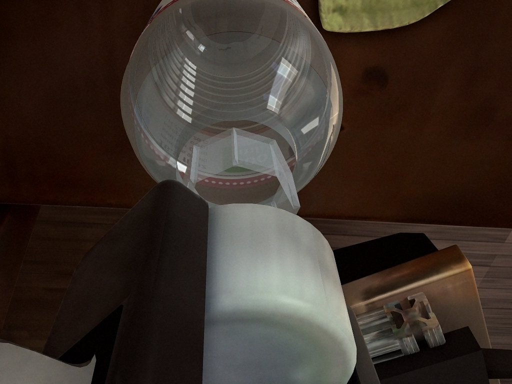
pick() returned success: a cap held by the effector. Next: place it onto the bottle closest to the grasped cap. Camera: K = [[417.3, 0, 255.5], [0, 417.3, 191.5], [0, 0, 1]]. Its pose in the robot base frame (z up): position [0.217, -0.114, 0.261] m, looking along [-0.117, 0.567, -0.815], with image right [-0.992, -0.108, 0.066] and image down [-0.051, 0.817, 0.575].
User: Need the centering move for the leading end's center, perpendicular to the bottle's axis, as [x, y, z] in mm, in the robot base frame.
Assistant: [-0.5, 2.6, 0.0]

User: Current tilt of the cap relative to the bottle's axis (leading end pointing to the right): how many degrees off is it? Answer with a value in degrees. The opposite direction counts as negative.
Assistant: 1

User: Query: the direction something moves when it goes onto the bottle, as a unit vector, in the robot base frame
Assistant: [0.00, 0.00, -1.00]

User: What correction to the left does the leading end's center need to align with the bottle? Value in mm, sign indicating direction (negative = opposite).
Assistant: -0.2

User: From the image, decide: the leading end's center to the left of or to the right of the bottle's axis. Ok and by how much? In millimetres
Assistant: 0.2 mm left

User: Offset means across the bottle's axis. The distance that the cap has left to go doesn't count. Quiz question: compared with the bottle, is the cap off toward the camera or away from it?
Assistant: Toward it

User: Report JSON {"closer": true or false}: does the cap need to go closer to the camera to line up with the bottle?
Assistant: {"closer": false}

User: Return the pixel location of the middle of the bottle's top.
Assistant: (238, 211)

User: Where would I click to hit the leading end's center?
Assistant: (240, 276)

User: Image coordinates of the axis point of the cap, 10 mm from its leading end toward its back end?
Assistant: (242, 331)

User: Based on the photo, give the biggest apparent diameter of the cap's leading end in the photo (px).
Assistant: 191

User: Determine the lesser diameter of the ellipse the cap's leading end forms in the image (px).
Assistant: 131

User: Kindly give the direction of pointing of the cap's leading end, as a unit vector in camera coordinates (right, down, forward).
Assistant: [-0.05, -0.59, 0.80]

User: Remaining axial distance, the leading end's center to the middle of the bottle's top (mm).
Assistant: 20.3 mm

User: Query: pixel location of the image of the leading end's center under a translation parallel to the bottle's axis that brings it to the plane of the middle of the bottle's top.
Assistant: (237, 200)

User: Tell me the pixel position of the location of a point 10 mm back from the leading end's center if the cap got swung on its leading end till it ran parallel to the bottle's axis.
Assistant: (243, 330)

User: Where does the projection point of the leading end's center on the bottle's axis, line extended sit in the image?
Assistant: (242, 288)

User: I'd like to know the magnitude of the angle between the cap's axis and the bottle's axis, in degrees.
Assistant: 2
